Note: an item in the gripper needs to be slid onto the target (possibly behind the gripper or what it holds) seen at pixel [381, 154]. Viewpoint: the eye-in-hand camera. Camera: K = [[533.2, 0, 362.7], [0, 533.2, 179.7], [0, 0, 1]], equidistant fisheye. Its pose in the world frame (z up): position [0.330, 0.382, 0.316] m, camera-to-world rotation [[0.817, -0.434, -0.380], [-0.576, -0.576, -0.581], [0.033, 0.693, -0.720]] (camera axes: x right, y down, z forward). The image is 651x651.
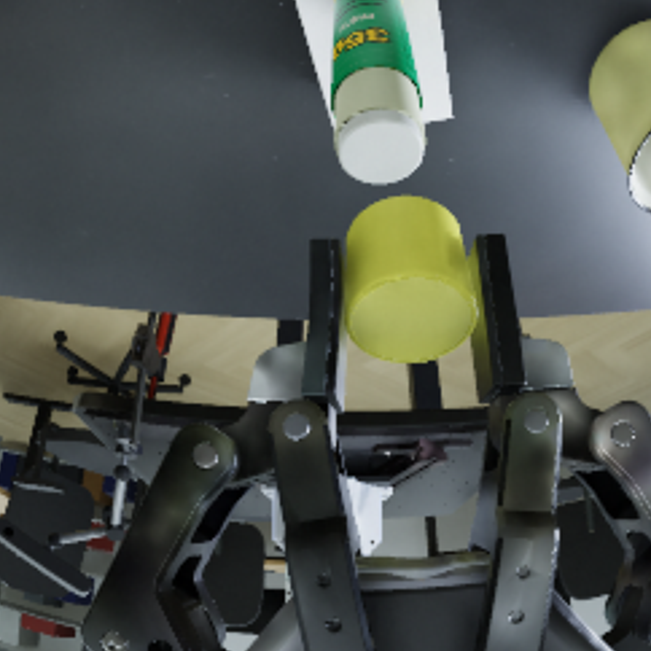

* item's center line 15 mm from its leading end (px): (407, 281)
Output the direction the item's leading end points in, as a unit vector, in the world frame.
[-0.10, -0.19, -0.98]
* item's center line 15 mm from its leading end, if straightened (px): (408, 290)
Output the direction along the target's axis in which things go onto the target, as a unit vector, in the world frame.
[0.00, 0.00, -1.00]
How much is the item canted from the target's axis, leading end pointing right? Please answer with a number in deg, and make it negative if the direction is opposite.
0.2
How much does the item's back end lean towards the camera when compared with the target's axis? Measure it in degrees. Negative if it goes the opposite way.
12.7
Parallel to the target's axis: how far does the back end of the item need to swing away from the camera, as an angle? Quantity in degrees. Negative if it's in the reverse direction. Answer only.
12.7
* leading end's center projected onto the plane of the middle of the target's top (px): (396, 173)
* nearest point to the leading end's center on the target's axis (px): (387, 224)
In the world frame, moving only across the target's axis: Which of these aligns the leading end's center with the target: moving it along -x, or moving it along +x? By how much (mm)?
1 mm +x
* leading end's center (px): (403, 243)
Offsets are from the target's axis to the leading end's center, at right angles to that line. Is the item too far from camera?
Yes
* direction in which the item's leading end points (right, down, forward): [0.00, -0.52, 0.85]
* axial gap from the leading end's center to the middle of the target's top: 27 mm
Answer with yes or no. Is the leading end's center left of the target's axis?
no
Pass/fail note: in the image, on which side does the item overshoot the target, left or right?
Right
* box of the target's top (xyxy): [337, 120, 424, 185]
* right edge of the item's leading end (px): (460, 237)
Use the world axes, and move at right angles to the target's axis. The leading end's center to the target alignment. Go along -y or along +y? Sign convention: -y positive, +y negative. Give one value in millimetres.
-9
